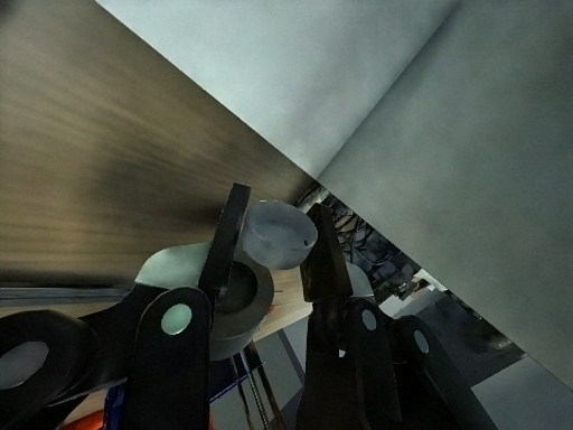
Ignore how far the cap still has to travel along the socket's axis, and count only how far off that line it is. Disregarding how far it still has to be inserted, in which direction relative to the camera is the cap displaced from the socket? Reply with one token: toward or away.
away
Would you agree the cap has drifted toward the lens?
No
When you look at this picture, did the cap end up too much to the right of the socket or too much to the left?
right
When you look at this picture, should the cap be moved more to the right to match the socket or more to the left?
left
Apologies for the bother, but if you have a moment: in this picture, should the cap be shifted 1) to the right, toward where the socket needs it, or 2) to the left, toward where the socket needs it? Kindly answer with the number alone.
2
